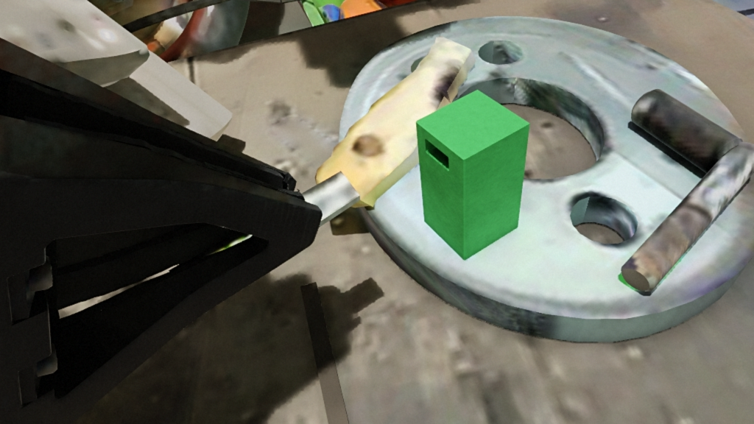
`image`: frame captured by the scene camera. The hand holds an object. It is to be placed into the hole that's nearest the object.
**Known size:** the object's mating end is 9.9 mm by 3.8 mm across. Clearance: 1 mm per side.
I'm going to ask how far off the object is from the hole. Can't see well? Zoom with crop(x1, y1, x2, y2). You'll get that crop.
crop(290, 40, 490, 240)
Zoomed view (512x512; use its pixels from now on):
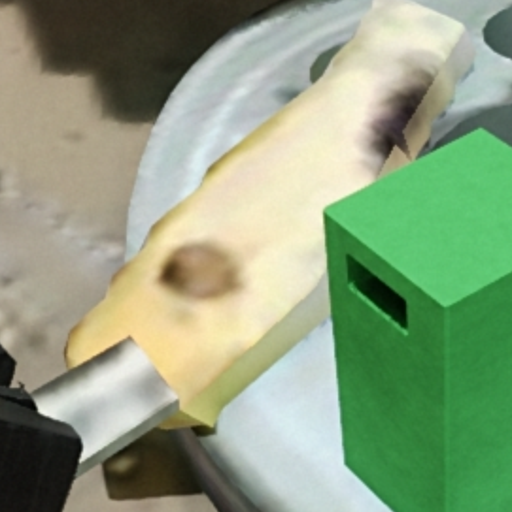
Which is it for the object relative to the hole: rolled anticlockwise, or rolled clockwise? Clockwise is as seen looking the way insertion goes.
clockwise
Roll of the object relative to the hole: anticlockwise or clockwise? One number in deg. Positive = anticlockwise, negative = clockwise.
-20
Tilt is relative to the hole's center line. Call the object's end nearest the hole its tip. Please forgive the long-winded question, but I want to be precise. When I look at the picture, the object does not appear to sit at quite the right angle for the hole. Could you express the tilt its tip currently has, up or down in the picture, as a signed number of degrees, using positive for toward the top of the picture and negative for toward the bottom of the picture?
+4°
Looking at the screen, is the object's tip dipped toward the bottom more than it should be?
No
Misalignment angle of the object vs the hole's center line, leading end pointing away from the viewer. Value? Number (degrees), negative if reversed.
-4
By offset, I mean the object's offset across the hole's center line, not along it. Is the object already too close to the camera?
Yes
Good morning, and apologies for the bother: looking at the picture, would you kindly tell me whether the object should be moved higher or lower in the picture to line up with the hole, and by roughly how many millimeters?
Lower, by 4.0 mm
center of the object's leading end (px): x=155, y=372
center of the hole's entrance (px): x=376, y=294
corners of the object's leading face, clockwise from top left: x=130, y=332, x=178, y=396, x=180, y=411, x=133, y=348
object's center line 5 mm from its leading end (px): x=117, y=395
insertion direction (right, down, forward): [0.84, -0.46, 0.29]
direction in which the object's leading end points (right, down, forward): [0.82, -0.53, 0.21]
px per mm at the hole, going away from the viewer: 3.7
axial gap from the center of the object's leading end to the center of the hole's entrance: 30.3 mm
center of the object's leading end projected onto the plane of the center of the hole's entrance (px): x=377, y=255
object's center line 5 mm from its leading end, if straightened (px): x=116, y=392
